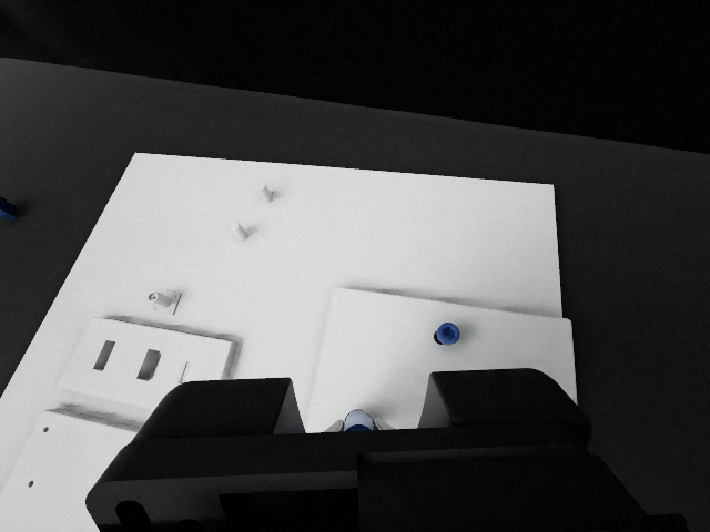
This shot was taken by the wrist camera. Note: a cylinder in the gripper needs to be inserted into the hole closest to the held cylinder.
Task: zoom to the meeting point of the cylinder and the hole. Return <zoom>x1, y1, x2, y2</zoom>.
<zoom>300, 360, 420, 480</zoom>
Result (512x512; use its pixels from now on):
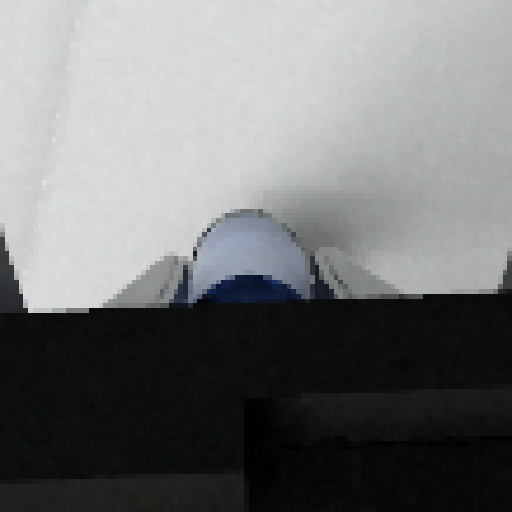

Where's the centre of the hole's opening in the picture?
(248, 277)

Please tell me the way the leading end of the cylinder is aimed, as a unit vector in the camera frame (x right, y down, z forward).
[0.01, 0.33, 0.94]

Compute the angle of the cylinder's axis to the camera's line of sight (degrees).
9 deg

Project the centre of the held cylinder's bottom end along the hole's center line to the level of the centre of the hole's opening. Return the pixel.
(251, 276)

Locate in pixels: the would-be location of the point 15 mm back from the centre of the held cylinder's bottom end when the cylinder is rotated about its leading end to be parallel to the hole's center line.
(239, 292)

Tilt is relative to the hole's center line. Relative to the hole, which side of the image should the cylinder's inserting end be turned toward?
Right

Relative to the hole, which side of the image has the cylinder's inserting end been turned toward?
Left

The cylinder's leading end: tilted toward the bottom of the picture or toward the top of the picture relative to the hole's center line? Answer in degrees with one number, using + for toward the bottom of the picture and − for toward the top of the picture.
-2

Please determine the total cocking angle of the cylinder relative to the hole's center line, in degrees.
6 deg
